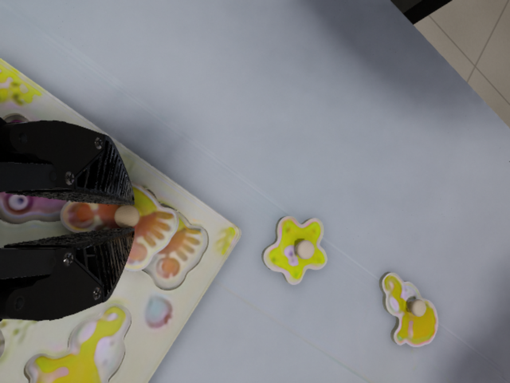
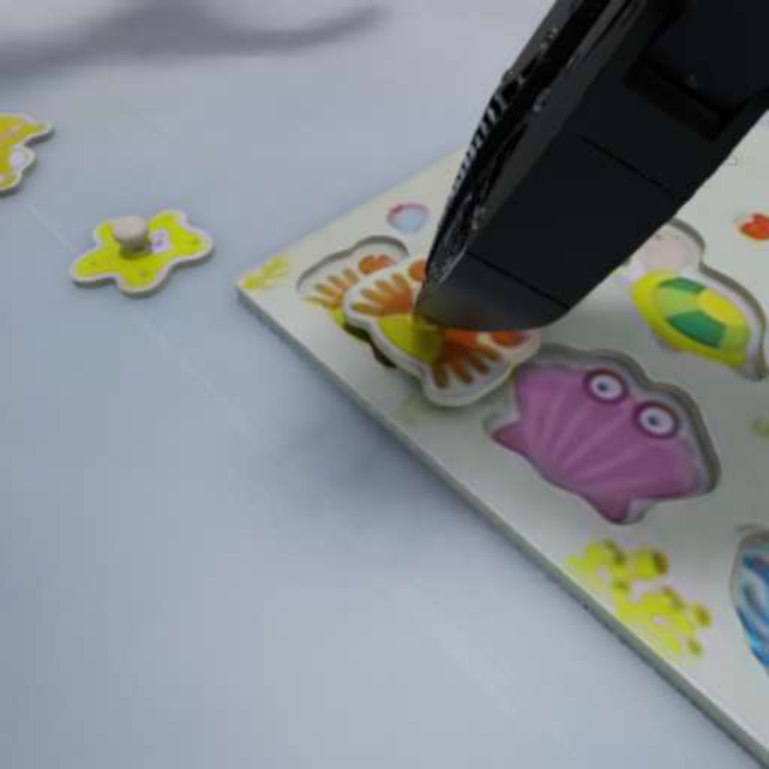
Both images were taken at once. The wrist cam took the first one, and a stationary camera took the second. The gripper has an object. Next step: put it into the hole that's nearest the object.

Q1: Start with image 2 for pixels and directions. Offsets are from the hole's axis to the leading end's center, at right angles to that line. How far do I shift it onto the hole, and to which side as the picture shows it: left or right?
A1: 16 mm to the left
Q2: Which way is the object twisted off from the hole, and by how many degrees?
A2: Clockwise, 2°
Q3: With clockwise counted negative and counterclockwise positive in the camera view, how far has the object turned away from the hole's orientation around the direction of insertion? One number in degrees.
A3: -2°
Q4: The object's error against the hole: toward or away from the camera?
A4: Toward
